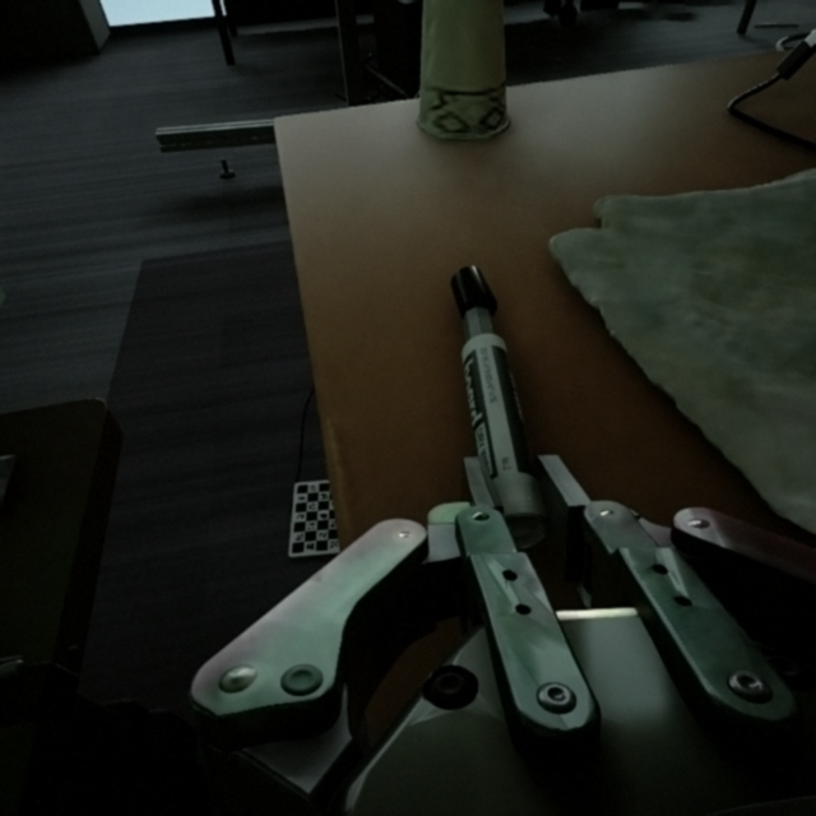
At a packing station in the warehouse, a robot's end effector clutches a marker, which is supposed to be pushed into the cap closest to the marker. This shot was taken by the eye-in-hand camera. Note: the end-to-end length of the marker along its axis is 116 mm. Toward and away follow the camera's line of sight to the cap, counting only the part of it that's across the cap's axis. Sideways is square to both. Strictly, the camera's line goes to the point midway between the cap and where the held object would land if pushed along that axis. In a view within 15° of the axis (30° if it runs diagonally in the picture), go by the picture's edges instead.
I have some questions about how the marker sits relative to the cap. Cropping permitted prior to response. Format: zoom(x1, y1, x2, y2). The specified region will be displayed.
zoom(430, 260, 570, 400)
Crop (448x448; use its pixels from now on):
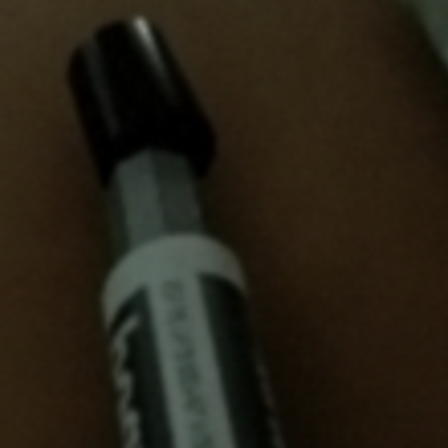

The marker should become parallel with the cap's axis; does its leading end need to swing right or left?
Left

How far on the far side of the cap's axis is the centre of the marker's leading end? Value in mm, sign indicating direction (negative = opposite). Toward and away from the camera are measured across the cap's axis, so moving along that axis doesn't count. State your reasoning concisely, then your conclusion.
Leading end at (152,189), cap at (158,161)
Gap along the axis ≈ 3.7 mm
Pushed straight in, it lands at (146,173)
Its miss has a component of 6.2 px to the far side
Scale that way ≈ 5.32 px/mm
Offset = 6.2 / 5.32 = 1.2 mm
So: 1.2

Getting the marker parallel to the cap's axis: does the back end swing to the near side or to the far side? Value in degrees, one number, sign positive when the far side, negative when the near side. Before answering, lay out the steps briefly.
If it were straight, the marker would be seen about 41° from end-on
It's seen about 33° from end-on
Its back end leans 41 - 33 = 8° to the near side, so its leading end points to the far side
So: 8
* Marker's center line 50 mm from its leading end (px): (196,412)
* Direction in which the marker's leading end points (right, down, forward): [-0.01, -0.66, 0.75]
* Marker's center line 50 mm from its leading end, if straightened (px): (255,437)
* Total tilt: 11°
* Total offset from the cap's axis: 2.5 mm
